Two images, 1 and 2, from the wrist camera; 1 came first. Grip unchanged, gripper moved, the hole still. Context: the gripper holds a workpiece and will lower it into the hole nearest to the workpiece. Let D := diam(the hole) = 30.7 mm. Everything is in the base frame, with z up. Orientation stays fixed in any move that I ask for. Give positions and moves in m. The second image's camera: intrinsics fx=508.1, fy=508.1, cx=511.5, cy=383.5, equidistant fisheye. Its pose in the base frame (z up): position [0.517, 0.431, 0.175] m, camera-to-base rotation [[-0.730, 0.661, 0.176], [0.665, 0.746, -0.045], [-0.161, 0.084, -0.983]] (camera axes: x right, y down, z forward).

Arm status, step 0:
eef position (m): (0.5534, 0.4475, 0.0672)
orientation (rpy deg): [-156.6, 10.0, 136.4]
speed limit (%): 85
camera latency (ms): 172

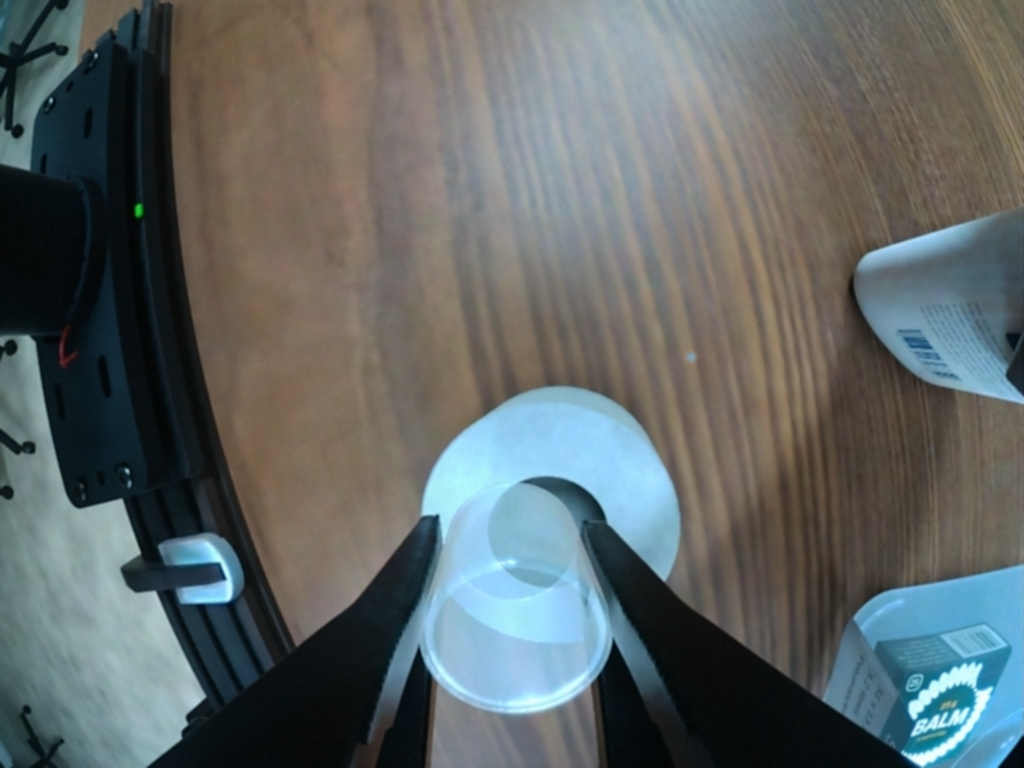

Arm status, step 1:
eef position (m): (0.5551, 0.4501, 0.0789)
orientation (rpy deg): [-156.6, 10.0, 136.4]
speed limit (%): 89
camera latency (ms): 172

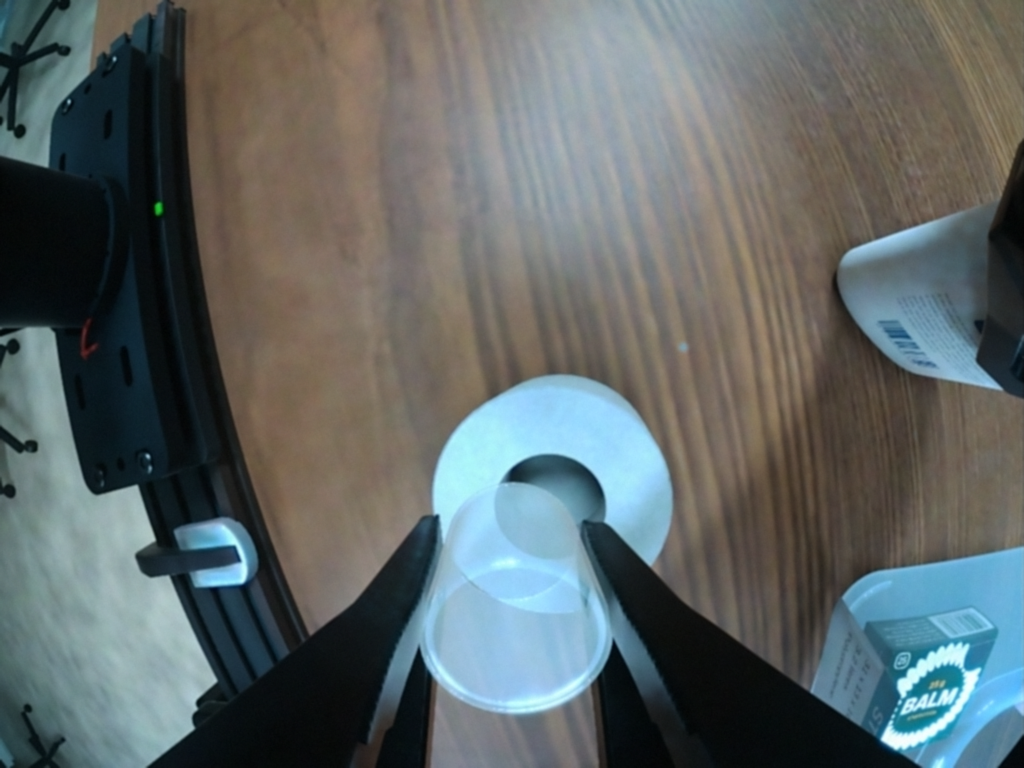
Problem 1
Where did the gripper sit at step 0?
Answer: (0.5534, 0.4475, 0.0672)

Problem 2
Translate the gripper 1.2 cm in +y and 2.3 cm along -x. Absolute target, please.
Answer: (0.5321, 0.4621, 0.0789)
